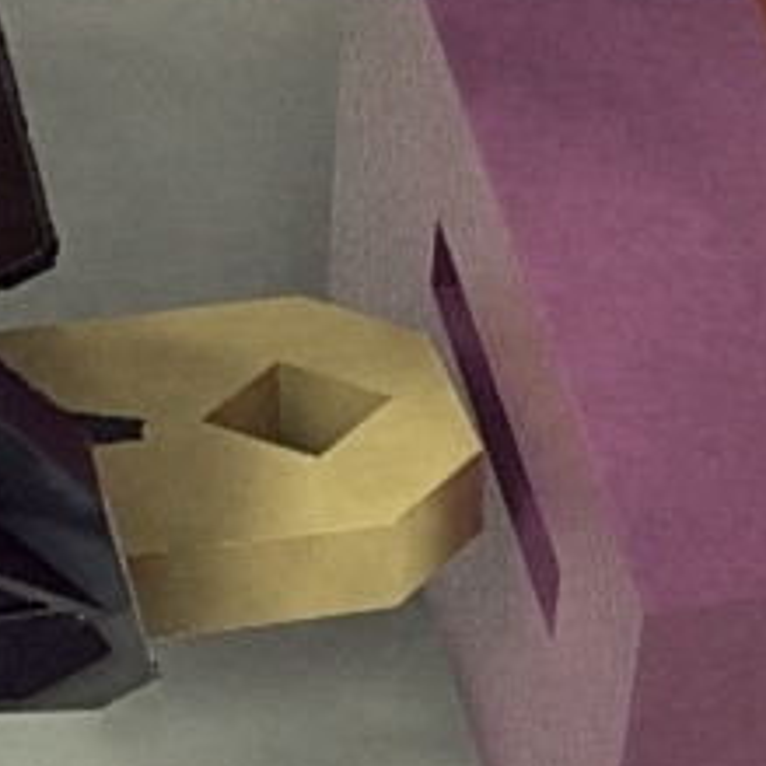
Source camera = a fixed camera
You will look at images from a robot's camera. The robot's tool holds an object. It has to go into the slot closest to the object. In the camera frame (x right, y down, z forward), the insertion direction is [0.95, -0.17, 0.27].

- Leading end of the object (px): (457, 431)
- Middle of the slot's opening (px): (493, 424)
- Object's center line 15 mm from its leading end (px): (273, 455)
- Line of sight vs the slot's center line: 77.8 deg
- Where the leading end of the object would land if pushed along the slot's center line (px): (493, 425)

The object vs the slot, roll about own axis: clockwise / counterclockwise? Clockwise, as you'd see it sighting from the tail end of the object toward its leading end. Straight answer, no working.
Counterclockwise

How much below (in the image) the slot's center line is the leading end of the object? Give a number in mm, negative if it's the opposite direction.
0

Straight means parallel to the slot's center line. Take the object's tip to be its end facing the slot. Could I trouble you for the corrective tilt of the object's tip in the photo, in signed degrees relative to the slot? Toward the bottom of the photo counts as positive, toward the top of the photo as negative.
-2.8°

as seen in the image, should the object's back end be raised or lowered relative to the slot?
it should be lowered.
